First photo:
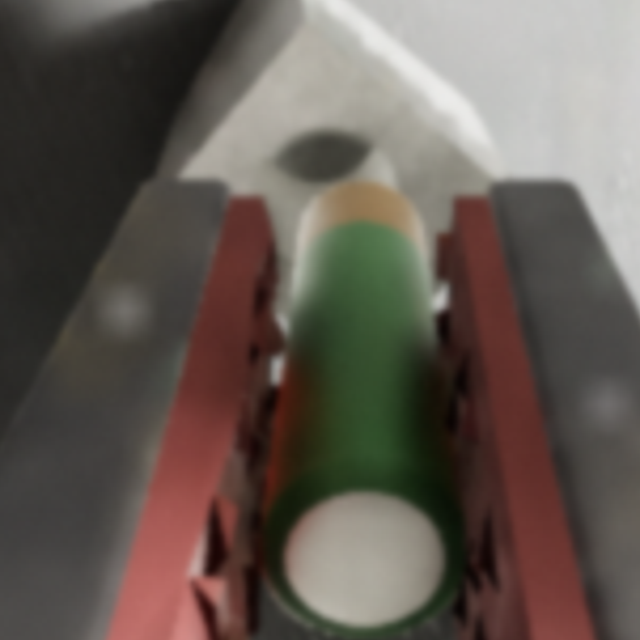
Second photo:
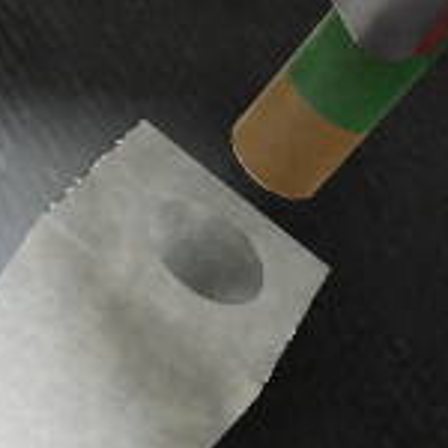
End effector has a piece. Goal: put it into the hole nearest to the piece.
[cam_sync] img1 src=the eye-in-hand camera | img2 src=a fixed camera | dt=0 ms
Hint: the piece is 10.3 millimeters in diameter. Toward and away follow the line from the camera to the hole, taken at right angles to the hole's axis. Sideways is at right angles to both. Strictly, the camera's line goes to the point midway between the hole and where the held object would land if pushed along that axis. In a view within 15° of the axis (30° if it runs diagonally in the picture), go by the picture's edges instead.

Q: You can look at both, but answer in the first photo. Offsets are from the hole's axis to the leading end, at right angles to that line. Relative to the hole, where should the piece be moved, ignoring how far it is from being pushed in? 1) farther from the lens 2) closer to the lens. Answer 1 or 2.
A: 1

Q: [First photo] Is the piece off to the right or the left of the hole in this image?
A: The right

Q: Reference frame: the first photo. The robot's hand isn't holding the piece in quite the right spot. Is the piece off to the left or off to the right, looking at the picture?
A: It's off to the right.

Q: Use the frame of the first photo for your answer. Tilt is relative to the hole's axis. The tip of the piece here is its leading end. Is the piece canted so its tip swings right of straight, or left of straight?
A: Right

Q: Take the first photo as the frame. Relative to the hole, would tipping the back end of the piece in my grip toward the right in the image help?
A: Yes

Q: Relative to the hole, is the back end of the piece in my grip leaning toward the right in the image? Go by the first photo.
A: No
